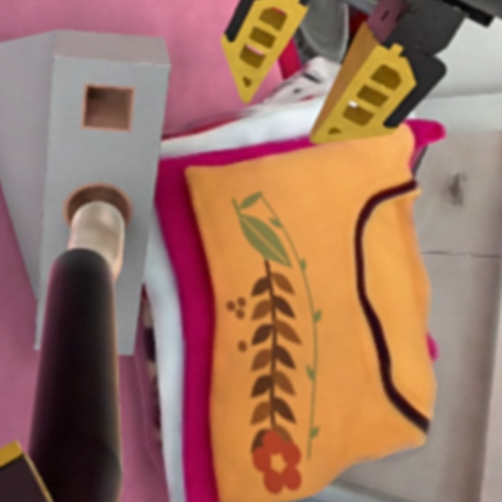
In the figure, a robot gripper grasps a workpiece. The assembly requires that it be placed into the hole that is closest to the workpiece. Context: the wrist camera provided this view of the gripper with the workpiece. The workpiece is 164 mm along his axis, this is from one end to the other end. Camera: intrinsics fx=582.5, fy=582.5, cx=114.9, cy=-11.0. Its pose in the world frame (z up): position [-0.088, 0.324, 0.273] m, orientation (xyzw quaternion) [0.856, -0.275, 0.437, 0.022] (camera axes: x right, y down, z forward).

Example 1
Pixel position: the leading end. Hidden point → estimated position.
(97, 224)
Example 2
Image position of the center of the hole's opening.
(97, 211)
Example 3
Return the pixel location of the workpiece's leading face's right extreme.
(123, 224)
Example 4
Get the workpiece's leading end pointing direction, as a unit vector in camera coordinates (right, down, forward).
[-0.02, -0.10, 1.00]
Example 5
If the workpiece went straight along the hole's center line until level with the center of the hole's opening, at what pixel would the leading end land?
(98, 211)
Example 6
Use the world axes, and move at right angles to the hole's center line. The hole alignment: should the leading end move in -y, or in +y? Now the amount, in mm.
+y, 0.3 mm
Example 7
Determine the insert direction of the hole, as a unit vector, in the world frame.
[0.85, 0.00, -0.53]
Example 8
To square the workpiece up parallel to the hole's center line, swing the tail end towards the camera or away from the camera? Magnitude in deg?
away, 12 degrees
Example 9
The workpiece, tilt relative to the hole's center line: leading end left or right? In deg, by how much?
0 degrees
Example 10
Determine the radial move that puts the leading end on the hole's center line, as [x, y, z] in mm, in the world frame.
[0.0, 0.3, 0.1]
